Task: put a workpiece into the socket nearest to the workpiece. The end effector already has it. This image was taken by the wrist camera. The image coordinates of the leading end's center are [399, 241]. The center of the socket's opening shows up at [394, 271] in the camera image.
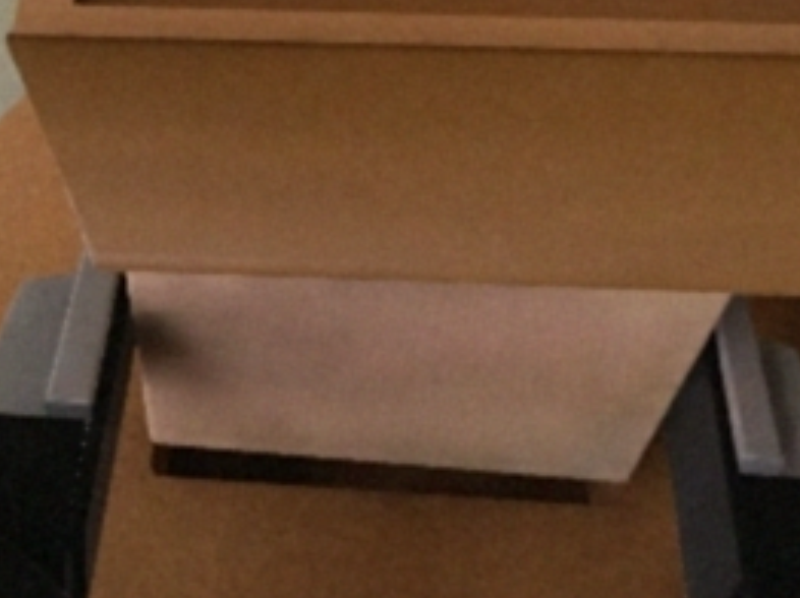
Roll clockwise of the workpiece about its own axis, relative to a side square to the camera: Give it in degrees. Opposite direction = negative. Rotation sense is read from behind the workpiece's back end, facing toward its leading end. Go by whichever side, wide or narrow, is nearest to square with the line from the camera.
-9

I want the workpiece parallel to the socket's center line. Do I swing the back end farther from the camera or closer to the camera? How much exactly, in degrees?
3 deg farther

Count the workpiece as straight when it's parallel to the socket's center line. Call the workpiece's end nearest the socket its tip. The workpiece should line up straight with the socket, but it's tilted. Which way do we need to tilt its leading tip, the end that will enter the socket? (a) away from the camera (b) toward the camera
b

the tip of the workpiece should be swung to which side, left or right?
right

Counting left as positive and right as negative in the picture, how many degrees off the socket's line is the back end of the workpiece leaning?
-2°
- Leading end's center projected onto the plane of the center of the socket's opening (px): [395, 272]
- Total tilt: 3 deg
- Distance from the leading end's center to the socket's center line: 0 mm
